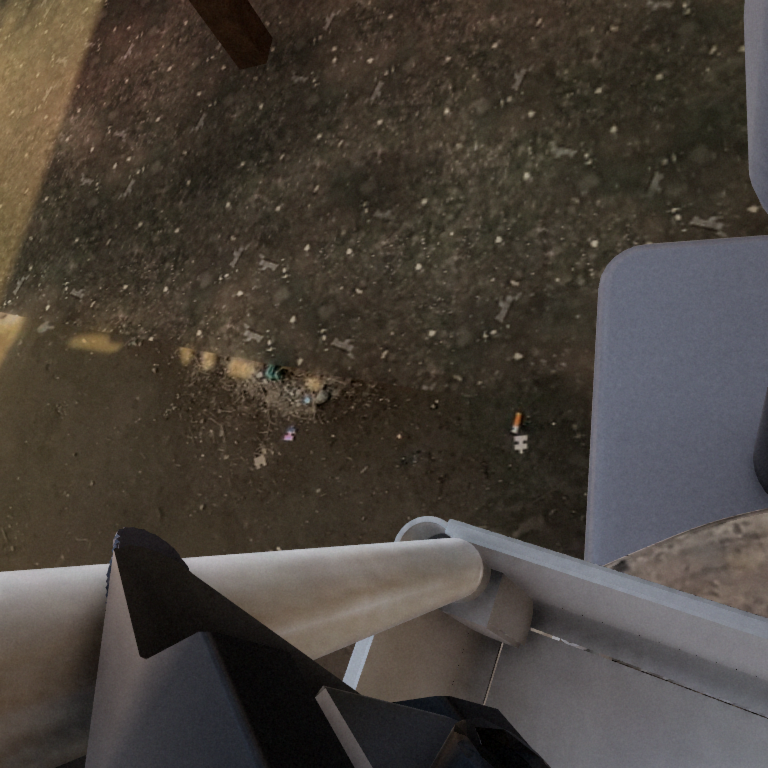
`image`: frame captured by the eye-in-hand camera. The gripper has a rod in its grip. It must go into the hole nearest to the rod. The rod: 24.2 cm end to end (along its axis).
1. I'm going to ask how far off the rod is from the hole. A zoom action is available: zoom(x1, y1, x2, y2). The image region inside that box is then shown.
zoom(320, 440, 550, 670)
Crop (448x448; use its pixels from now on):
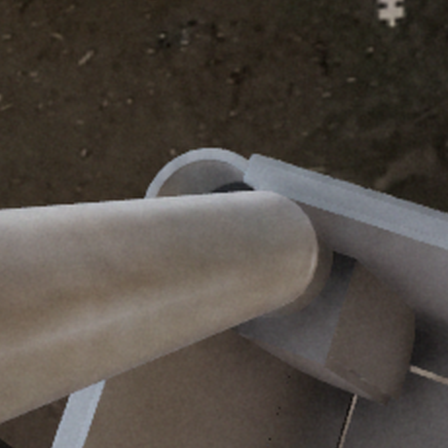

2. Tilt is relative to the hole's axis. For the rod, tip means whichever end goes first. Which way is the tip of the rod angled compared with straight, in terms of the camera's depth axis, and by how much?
Away from the camera, 8°

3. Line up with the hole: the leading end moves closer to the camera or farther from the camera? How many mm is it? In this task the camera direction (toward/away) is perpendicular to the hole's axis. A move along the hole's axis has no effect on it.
farther, 10 mm

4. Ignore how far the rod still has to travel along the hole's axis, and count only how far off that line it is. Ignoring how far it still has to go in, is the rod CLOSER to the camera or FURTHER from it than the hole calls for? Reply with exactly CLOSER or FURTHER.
CLOSER

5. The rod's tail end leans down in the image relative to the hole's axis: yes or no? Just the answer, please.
yes

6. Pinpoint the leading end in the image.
(262, 249)

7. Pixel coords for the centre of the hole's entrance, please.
(205, 218)

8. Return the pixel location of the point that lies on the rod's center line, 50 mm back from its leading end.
(128, 281)

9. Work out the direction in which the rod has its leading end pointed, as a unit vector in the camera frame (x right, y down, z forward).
[0.33, 0.18, 0.93]

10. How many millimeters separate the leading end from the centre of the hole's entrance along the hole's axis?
3 mm

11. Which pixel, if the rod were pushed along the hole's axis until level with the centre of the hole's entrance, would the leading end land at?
(268, 252)

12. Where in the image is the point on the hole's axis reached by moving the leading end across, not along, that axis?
(198, 214)

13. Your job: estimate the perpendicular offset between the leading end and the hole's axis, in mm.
10 mm
